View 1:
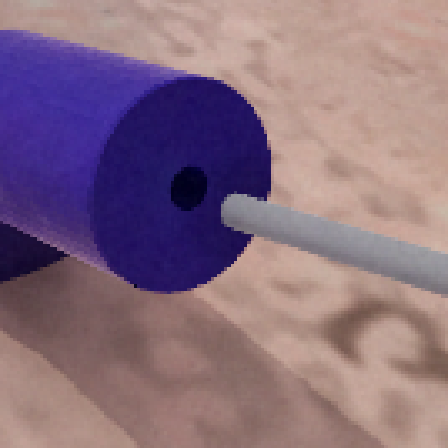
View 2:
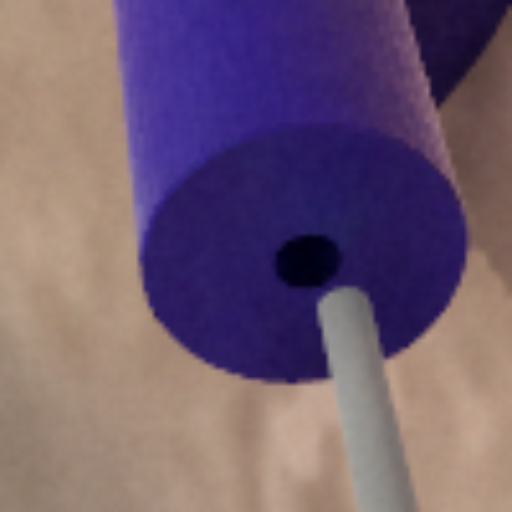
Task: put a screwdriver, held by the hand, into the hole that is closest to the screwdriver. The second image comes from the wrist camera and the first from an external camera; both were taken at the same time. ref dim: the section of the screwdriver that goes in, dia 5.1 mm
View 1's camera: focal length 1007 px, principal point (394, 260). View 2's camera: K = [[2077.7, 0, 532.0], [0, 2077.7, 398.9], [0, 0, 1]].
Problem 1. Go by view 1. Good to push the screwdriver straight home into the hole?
No. Tilt the screwdriver's tail end 3° down in the image, pivoting on its leading end. Shift the screwdriver 0.1 cm up in the image and 0.3 cm toward the camera. Then slide it straight in.
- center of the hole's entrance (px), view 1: (189, 188)
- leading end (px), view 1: (234, 210)
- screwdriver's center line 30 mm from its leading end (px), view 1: (390, 257)
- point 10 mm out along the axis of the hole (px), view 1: (231, 204)
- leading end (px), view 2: (344, 308)
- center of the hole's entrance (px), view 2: (307, 262)
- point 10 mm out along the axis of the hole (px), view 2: (320, 325)
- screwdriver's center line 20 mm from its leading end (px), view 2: (373, 439)
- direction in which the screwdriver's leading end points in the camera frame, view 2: [-0.20, -0.63, 0.75]
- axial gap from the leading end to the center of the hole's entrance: 0.8 cm
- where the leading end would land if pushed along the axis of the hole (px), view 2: (334, 257)
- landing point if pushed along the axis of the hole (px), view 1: (200, 197)
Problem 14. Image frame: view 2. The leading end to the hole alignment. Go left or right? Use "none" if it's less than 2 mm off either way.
left
